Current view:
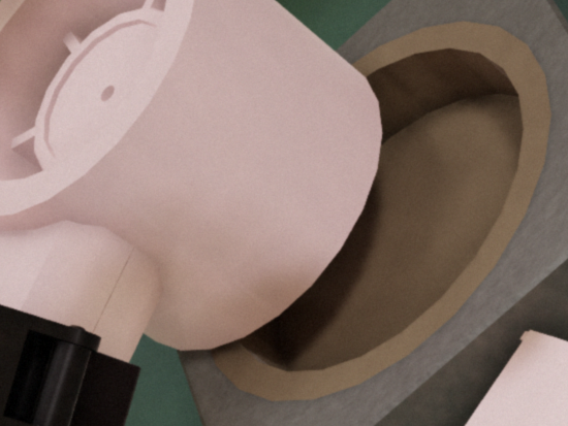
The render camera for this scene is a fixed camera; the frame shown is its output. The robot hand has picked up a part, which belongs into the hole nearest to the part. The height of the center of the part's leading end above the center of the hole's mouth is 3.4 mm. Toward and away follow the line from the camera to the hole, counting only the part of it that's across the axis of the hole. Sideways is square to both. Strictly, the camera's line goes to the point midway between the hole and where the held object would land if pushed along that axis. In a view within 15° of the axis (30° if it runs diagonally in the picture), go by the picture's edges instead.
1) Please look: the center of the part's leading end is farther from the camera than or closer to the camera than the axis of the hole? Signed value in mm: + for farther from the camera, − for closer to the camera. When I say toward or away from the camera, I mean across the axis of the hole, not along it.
24.8
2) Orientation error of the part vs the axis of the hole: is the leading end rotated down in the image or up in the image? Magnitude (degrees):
2° up
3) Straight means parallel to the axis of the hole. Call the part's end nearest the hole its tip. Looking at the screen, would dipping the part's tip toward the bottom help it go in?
Yes
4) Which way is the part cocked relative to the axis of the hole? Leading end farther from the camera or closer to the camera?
farther
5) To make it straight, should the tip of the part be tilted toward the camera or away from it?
The tip should be tilted 2° toward the camera.
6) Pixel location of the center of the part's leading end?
(251, 201)
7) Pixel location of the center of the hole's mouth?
(370, 206)
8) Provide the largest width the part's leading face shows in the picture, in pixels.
337
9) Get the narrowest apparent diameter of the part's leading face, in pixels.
190
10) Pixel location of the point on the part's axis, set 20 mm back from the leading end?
(175, 144)
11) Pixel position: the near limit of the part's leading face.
(327, 266)
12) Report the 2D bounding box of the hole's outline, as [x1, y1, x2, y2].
[226, 48, 523, 371]
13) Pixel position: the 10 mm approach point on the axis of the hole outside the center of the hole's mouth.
(332, 174)
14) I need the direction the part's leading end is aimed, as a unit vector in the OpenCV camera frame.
[0.64, 0.49, 0.59]
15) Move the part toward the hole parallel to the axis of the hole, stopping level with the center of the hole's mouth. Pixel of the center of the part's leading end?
(263, 211)
